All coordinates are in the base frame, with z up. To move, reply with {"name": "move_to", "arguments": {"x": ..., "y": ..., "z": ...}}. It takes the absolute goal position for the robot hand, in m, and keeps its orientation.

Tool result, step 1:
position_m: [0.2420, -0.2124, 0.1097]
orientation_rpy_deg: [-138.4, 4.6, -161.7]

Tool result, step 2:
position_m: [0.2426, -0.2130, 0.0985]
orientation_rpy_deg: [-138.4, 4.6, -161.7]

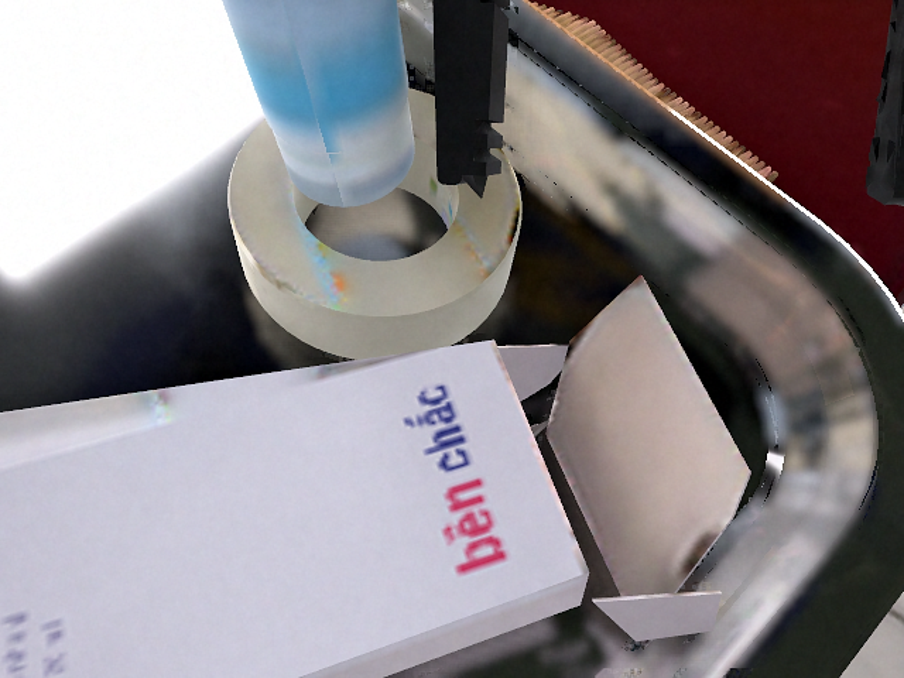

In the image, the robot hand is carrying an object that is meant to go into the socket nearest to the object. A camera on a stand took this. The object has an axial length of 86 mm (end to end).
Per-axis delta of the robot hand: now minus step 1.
[0.0006, -0.0006, -0.0112]
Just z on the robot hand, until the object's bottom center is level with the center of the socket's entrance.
{"name": "move_to", "arguments": {"x": 0.2426, "y": -0.2130, "z": 0.0956}}
